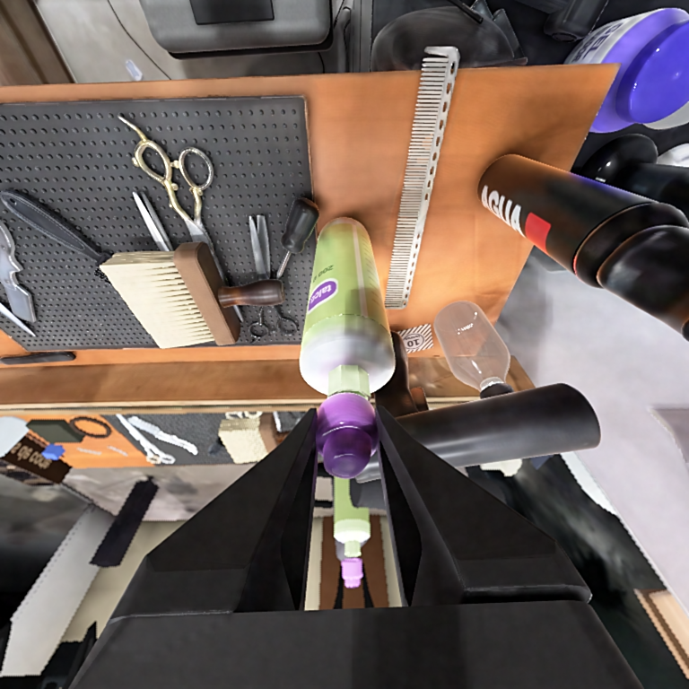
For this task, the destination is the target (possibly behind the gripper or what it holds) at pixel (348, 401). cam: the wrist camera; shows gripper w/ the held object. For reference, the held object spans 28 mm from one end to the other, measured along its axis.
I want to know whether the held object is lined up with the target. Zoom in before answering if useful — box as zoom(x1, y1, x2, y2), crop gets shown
zoom(270, 360, 400, 490)
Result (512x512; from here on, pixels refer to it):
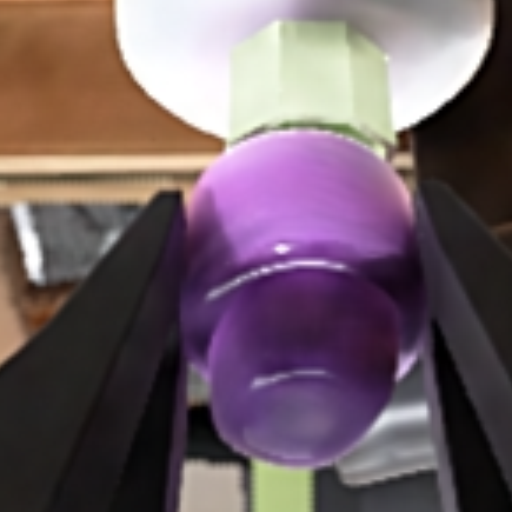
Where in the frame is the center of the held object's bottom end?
(298, 216)
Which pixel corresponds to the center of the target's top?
(309, 165)
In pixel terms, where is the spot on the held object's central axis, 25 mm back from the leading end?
(308, 389)
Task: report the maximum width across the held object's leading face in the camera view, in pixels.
226 px
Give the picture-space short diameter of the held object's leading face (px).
174 px
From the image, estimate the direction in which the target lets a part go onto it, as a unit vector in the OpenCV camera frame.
[-0.01, -0.69, 0.72]
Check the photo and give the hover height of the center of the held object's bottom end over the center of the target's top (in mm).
6.2 mm
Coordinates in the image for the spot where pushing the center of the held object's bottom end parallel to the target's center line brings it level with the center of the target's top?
(297, 173)
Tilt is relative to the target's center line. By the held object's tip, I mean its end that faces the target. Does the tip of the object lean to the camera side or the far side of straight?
It leans to the far side, by 17°.
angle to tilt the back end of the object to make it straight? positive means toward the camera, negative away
-17°
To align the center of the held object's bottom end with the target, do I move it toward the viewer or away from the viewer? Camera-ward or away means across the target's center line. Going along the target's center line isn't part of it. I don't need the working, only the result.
toward
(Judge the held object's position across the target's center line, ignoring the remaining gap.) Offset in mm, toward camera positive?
-1.7 mm
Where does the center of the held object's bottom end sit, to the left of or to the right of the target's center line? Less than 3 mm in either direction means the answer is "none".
none
